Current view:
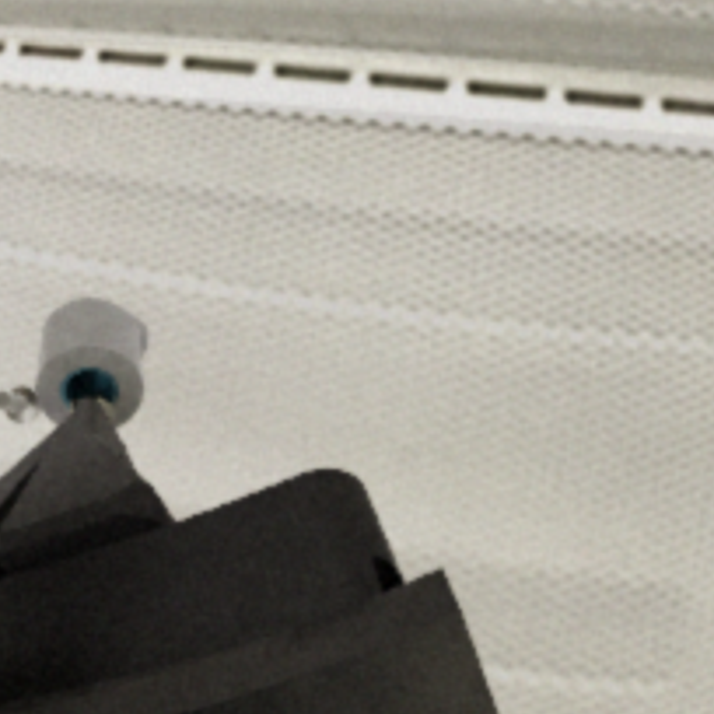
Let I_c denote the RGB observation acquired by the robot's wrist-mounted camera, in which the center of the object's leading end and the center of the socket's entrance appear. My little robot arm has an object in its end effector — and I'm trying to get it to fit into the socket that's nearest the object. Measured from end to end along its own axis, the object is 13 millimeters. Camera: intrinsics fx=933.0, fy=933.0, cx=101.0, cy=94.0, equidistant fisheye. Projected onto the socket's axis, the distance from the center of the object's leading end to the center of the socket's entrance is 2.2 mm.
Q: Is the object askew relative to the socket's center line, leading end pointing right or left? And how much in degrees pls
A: Unclear from this view: probably between 19° left and 17° right. A closer look or another angle would help.

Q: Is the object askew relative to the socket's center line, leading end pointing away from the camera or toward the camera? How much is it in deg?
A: Hard to tell from this view: probably between 4° toward and 31° away. A closer look or another angle would help.

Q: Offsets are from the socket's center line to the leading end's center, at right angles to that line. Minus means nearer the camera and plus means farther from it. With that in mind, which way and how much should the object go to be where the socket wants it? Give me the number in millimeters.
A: -2.7 mm

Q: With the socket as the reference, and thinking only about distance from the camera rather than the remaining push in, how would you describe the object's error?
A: Further from the camera than the target

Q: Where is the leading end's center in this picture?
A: [92, 408]

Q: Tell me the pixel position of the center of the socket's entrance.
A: [89, 391]

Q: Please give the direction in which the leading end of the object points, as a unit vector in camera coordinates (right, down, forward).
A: [0.00, -0.25, 0.97]

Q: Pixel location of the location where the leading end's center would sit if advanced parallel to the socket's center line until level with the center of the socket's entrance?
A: [92, 402]
